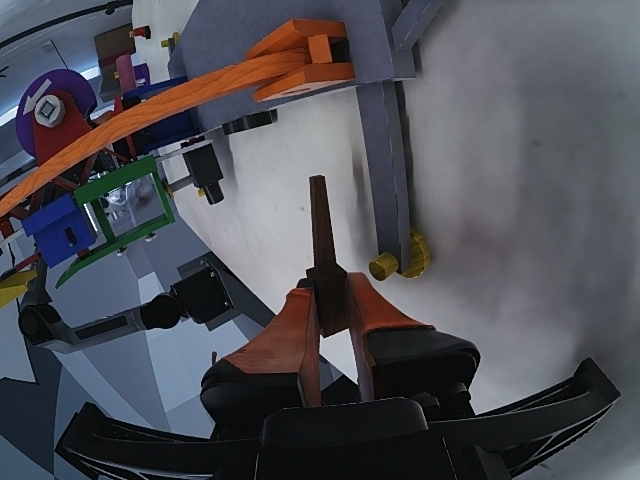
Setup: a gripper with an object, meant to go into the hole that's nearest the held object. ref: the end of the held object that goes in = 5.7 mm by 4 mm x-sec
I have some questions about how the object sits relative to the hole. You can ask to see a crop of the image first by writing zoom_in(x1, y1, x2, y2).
zoom_in(180, 70, 380, 270)
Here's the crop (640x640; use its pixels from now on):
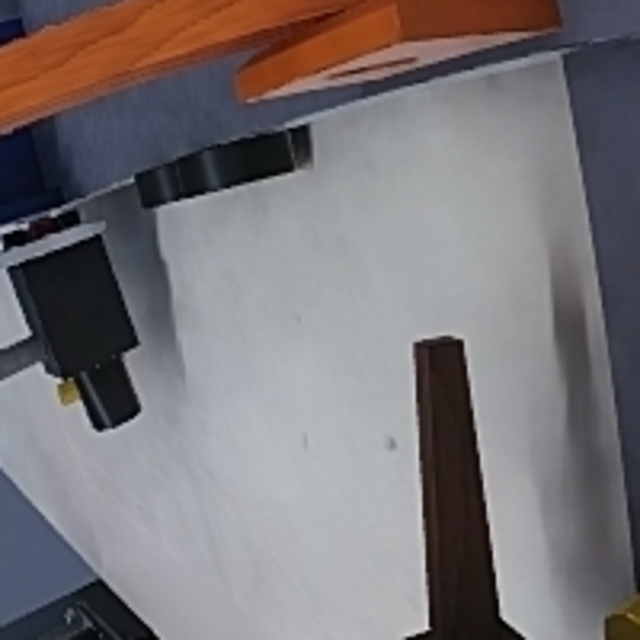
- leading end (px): [438, 340]
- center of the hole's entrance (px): [370, 67]
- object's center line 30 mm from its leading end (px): [460, 573]
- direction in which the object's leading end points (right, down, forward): [-0.09, -0.91, -0.41]
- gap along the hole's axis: 3.20 cm
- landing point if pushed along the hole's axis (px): [376, 67]

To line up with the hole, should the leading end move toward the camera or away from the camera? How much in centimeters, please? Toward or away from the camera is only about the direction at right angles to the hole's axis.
Can't tell exactly from this view: somewhere between 1.50 cm toward and 0.20 cm away. A closer look or another angle would help.

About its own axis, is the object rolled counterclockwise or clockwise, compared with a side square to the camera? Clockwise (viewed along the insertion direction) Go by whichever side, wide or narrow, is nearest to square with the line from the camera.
clockwise

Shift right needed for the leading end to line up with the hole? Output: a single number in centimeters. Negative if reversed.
-0.07

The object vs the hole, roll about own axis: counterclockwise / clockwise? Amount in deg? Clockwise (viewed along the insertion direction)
Unclear from this view: somewhere between 37.0° clockwise and 7.0° clockwise. A closer look or another angle would help.
